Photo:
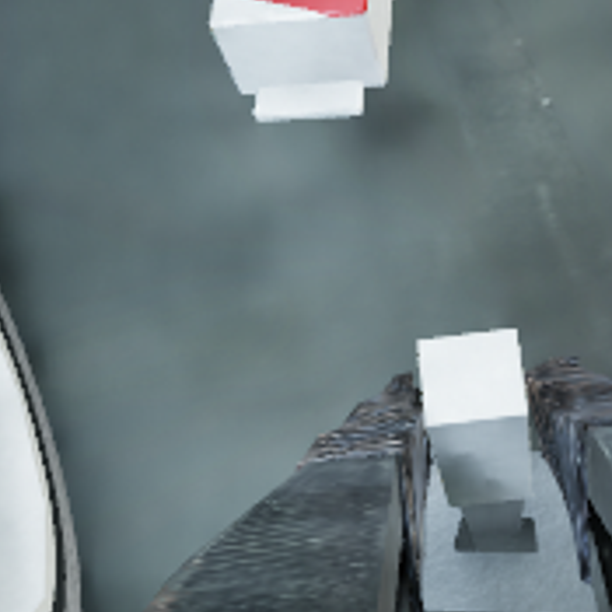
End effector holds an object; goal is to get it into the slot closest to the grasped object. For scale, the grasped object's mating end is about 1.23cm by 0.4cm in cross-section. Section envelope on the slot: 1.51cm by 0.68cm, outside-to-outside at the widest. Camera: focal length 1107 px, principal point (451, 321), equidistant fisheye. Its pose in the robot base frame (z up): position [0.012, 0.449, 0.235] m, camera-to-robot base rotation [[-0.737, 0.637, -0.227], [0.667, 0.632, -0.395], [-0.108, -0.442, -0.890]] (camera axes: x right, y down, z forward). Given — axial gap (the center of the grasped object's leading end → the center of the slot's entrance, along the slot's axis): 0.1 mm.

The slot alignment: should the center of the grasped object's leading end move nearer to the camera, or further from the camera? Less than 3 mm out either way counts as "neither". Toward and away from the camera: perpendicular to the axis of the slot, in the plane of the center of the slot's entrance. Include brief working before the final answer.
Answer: Lower end at (495, 524), slot at (496, 534)
Gap along the axis ≈ 0.1 mm
Pushed straight in, it lands at (495, 524)
Its miss has a component of 9.4 px further from the camera
Scale that way ≈ 5.31 px/mm
Offset = 9.4 / 5.31 = 1.8 mm
Answer: neither

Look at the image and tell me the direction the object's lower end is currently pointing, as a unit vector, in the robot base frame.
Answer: [0.02, -0.01, -1.00]

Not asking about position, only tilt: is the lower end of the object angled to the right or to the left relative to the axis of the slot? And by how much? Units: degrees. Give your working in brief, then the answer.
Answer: Lower end at (495, 524)
50 mm back along its center line: (479, 423)
If it were straight, that would be at (470, 426)
The difference has a component of 9.1 px to the right
At about 7.24 px/mm, that's 9.1 / 7.24 = 1.3 mm
Its tail end leans asin(1.3 / 50) = 1° that way, so its lower end points to the left
Answer: 1° left

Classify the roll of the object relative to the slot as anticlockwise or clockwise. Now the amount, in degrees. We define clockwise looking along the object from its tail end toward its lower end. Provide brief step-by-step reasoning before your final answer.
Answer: Across its lower end, its midline runs from (471, 527) to (519, 521)
Matched to the slot, that would run from (471, 523) to (519, 525)
So it's rolled about 10° anticlockwise
Answer: 10° anticlockwise

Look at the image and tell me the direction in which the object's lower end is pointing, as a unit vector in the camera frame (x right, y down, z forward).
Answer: [0.08, 0.45, 0.89]
